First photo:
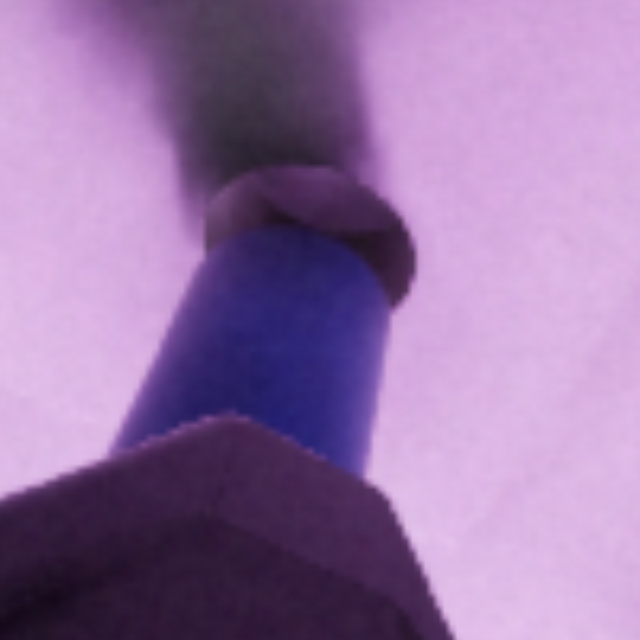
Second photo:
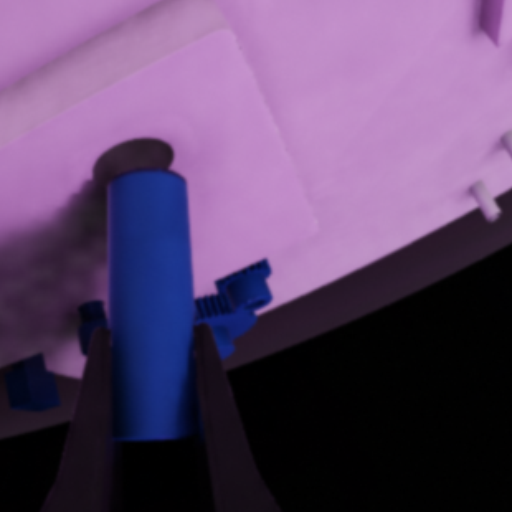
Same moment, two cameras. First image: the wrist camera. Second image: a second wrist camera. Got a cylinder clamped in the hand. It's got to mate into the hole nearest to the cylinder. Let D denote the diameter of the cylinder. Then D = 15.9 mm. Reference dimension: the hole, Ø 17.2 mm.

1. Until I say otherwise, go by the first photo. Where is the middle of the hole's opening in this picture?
(307, 254)
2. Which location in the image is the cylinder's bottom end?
(287, 314)
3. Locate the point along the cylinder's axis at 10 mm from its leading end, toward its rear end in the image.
(267, 378)
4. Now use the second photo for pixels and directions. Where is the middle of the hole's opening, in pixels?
(133, 165)
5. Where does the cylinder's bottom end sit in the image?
(147, 184)
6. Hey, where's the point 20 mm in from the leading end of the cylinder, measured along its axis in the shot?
(150, 280)
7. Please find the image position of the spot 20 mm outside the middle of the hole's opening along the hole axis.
(160, 249)
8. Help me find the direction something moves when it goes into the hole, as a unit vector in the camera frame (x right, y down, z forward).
[-0.28, -0.79, 0.55]
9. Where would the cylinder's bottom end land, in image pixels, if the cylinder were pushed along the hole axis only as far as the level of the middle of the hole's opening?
(140, 162)
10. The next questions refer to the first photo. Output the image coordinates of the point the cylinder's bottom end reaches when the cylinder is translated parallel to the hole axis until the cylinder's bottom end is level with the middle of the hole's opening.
(302, 267)
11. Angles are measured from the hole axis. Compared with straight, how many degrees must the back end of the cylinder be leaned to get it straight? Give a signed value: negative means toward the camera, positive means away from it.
+15°
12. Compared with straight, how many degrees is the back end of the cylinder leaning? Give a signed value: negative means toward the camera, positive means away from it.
-15°
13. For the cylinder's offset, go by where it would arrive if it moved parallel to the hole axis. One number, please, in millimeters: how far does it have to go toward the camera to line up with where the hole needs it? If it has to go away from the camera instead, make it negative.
+1.6 mm
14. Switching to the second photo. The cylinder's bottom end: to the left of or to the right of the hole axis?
Right
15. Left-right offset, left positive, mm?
-1.5 mm
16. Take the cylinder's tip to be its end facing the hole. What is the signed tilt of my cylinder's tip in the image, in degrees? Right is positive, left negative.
14°
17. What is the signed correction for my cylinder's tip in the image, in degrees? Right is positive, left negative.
-14°
